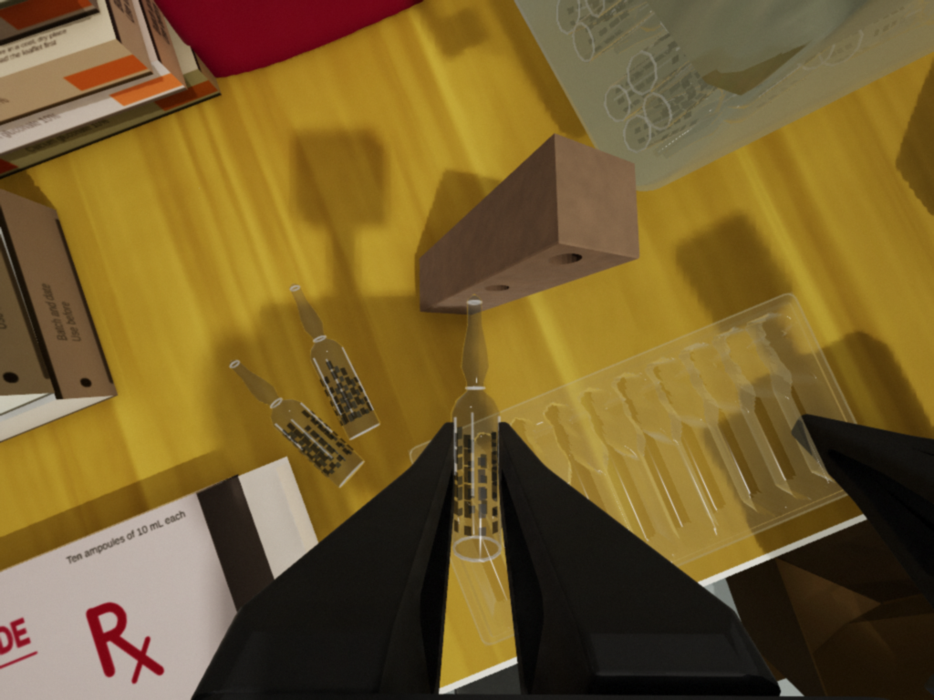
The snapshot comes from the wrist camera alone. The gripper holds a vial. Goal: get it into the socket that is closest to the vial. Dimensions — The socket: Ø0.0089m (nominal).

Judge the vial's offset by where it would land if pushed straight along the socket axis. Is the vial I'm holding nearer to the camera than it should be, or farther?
It's nearer than it should be.
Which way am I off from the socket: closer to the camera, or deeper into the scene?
Closer to the camera.
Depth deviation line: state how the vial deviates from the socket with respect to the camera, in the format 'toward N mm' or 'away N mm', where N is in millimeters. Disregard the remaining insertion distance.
toward 5.2 mm
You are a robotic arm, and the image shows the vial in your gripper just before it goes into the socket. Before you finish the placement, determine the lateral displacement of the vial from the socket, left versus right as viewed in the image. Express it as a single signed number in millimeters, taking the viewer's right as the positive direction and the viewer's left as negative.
-7.9 mm
